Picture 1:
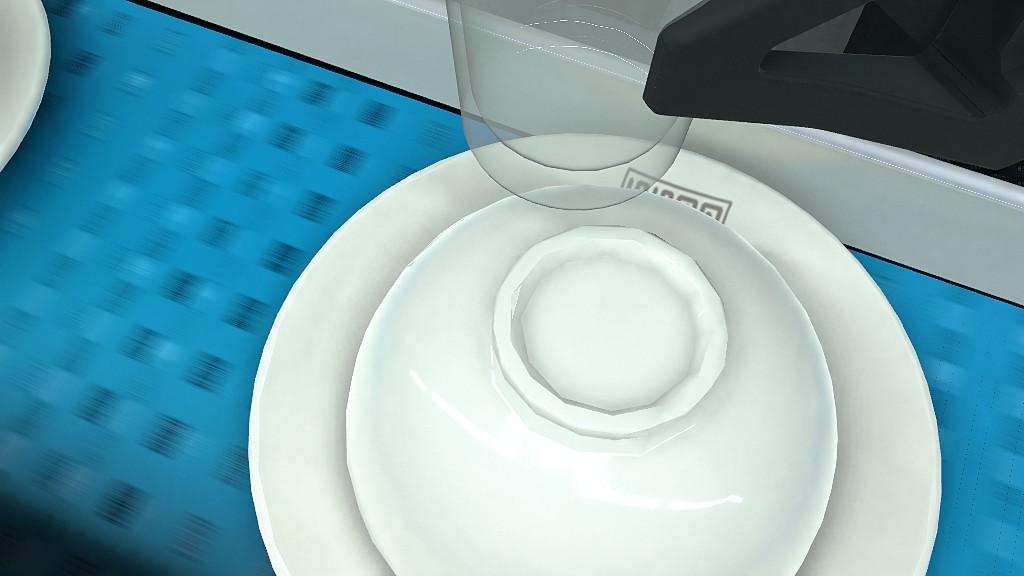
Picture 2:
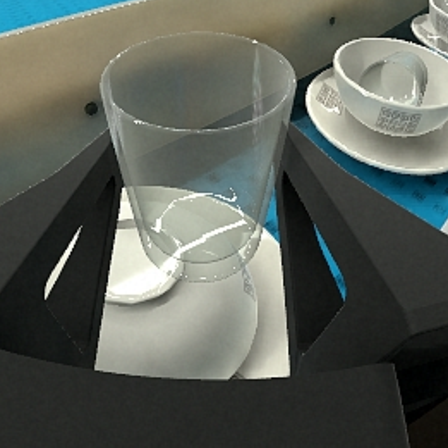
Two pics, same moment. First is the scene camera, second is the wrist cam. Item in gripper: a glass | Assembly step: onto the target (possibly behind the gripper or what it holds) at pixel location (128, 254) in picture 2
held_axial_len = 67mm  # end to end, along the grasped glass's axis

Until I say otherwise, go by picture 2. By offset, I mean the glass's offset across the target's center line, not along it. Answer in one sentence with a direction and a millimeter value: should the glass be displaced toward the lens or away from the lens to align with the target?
It should be displaced 10.9 mm away from the lens.

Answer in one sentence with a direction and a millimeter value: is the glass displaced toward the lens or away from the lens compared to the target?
It is displaced 10.9 mm toward the lens.

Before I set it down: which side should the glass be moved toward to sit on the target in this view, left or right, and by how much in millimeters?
Left, 27.4 millimeters

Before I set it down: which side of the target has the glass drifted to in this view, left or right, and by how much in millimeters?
Right, 27.4 millimeters
